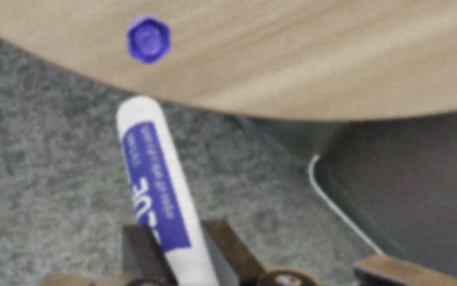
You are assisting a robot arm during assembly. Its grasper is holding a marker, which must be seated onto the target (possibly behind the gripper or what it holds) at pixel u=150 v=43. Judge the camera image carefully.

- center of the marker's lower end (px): [138, 116]
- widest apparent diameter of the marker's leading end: 46 px
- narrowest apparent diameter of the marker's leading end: 38 px
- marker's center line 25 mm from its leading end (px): [149, 154]
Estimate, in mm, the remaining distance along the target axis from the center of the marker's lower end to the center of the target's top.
Unclear from nearly end-on: probably 26 to 52 mm. A side view would help.
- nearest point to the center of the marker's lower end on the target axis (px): [161, 66]
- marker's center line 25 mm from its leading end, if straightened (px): [145, 139]
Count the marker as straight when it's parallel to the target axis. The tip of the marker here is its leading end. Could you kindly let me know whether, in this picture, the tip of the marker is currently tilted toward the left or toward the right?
The tip is tilted toward the left.
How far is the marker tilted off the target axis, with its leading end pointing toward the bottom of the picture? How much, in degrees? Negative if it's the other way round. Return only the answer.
-13
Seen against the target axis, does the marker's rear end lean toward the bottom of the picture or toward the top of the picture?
down
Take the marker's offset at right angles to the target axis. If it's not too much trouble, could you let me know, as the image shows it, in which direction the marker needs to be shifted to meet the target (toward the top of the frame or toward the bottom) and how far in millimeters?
Toward the top of the frame, 18.9 mm
